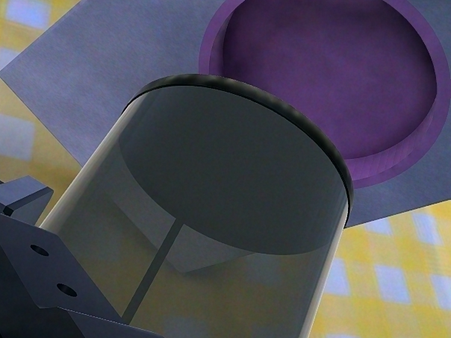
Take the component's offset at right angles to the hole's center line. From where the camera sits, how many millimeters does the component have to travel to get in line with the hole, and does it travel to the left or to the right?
13.3 mm, to the right
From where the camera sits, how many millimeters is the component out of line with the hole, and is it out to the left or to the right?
13.3 mm, to the left
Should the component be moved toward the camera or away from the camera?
toward the camera
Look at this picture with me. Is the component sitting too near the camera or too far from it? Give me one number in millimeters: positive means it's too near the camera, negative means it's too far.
-14.4 mm
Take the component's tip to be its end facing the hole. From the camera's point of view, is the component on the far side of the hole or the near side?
The far side
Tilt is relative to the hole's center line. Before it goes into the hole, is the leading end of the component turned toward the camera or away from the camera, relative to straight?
toward
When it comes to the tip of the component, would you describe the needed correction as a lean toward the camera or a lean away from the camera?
Away
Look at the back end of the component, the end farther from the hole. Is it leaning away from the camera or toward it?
Away
